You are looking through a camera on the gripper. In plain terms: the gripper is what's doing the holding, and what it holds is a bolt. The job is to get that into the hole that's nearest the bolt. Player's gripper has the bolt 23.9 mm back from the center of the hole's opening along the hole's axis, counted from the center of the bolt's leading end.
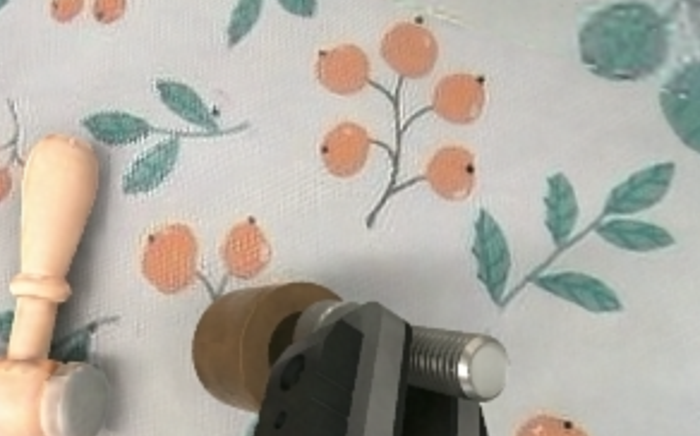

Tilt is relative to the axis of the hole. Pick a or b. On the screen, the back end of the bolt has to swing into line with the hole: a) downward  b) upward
b
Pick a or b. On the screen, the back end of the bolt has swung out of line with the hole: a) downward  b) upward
a
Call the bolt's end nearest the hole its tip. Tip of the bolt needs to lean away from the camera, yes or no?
No
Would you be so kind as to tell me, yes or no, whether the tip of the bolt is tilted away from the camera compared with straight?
Yes
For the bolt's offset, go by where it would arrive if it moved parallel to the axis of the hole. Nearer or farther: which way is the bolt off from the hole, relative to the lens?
Nearer
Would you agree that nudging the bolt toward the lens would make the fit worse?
Yes
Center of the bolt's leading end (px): (324, 337)
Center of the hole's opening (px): (305, 352)
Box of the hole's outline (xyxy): [268, 310, 339, 393]
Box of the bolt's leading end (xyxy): [291, 299, 357, 374]
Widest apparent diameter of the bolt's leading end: 76 px
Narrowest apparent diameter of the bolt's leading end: 65 px
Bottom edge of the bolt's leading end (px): (321, 374)
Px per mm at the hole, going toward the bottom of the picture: 4.0
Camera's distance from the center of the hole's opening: 16.0 cm
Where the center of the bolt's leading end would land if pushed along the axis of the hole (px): (274, 335)
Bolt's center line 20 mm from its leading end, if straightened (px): (380, 339)
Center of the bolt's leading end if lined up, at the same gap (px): (358, 356)
